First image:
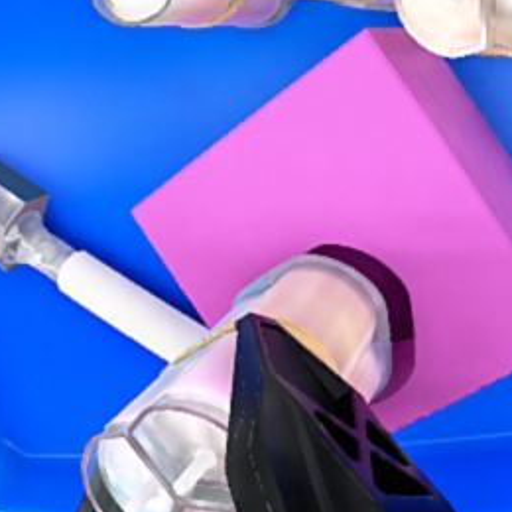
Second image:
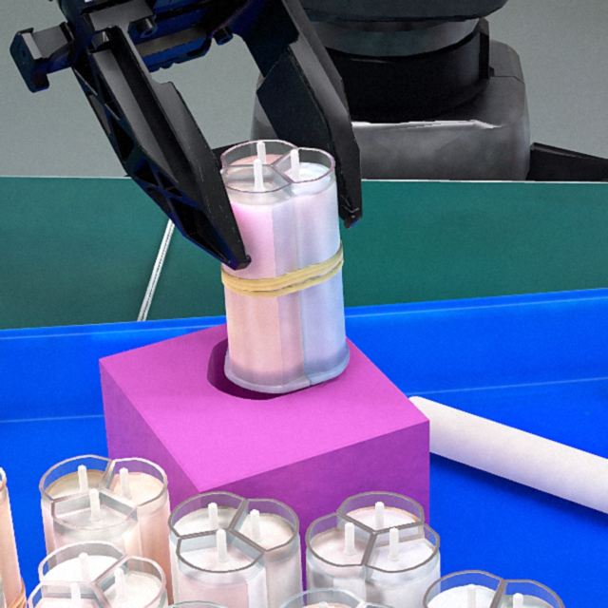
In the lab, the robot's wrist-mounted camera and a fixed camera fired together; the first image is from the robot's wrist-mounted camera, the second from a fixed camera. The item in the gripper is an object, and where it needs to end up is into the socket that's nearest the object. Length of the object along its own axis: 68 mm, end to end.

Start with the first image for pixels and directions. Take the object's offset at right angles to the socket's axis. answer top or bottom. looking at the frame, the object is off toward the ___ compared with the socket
bottom
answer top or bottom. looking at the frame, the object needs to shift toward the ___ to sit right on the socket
top
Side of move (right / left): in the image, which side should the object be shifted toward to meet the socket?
Right
